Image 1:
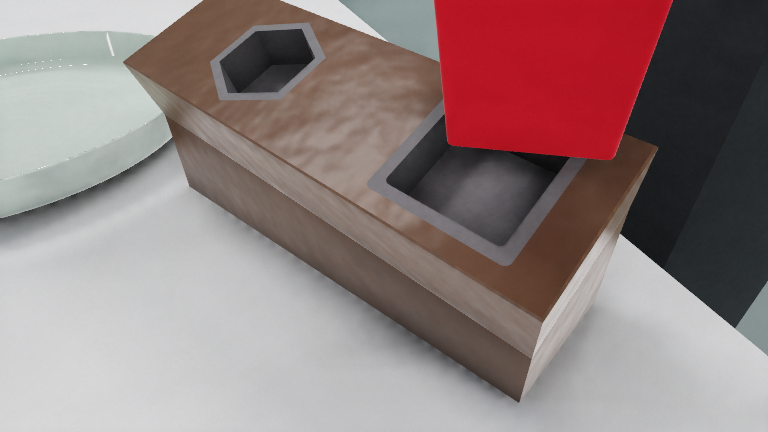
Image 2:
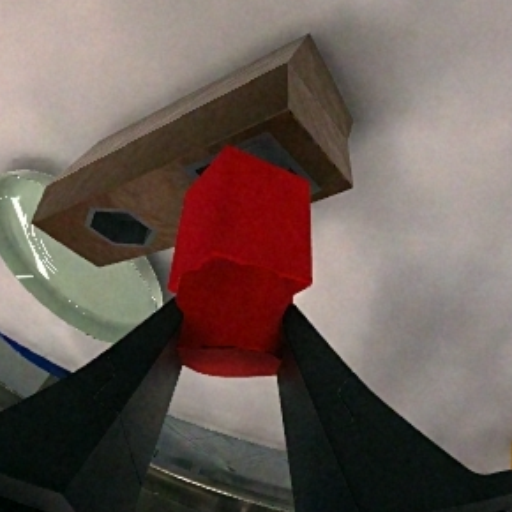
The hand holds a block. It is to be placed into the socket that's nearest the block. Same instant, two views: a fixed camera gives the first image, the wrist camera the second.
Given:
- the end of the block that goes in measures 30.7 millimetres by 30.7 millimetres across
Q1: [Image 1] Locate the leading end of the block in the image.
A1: (535,94)
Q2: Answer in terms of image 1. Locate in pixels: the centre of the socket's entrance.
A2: (479,163)
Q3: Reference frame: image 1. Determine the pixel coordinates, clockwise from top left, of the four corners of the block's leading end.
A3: (472,42), (619,46), (614,161), (445,145)
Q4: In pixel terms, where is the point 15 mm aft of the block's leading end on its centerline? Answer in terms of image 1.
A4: (543,32)
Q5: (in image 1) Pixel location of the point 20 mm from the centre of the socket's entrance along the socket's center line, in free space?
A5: (478,98)
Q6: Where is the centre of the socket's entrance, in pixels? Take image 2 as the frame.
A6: (253,180)
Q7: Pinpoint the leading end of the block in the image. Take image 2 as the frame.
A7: (245,188)
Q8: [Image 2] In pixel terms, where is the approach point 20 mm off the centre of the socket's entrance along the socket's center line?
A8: (249,225)
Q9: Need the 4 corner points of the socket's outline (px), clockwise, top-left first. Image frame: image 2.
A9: (193,170), (265,140), (310,189), (243,213)
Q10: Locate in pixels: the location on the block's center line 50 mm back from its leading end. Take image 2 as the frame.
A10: (232,333)
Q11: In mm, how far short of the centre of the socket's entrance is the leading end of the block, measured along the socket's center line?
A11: 14 mm
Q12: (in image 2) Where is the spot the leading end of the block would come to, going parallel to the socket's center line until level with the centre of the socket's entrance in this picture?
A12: (248,157)
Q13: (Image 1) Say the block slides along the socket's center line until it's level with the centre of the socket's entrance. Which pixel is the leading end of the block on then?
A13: (529,139)
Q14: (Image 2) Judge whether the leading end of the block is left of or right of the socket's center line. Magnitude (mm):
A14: left, 2 mm
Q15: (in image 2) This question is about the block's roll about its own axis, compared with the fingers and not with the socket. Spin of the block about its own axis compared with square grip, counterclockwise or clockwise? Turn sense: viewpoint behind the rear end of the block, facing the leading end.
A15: clockwise
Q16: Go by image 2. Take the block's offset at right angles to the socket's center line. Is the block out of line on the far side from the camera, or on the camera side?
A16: On the camera side, 13 mm.
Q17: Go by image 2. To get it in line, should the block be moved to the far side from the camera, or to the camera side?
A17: To the far side from the camera, 13 mm.
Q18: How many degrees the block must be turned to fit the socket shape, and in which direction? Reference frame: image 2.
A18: 24° clockwise
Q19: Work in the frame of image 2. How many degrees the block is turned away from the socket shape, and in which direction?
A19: 24° counterclockwise
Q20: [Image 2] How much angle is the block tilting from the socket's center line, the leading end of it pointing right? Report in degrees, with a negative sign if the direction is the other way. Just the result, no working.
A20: 0
